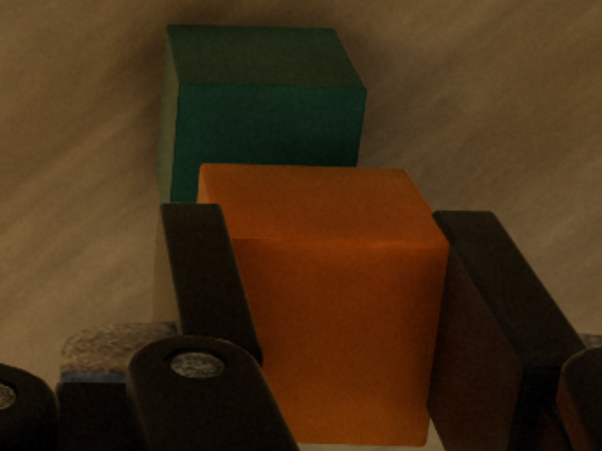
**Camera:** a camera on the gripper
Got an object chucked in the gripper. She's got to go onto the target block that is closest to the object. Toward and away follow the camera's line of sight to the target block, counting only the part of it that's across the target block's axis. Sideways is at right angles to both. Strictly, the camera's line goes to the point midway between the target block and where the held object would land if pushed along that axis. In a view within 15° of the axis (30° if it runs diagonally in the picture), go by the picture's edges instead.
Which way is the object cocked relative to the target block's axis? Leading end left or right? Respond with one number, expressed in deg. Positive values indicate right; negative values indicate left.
-1

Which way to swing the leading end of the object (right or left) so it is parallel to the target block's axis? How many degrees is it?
1° right

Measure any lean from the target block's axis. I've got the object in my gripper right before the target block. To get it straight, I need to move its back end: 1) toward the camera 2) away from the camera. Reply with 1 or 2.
2

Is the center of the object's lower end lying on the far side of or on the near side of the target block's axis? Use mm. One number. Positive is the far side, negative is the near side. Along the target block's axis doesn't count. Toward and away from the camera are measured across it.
5.3

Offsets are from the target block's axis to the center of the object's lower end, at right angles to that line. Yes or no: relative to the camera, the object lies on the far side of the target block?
Yes

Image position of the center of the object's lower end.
(293, 259)

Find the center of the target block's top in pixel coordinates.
(264, 172)

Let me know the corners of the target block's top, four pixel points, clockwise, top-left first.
(178, 82), (369, 87), (345, 256), (165, 251)

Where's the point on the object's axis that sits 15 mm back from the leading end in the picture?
(311, 307)

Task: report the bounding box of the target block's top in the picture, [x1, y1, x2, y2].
[165, 82, 369, 256]

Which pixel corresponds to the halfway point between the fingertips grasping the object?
(317, 281)

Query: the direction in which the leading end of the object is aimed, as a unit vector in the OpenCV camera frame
[0.03, -0.40, 0.92]

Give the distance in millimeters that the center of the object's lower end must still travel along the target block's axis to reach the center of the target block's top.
16.4 mm

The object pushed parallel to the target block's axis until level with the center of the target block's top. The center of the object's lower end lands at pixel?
(276, 204)

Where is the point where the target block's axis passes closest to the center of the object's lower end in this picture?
(281, 225)
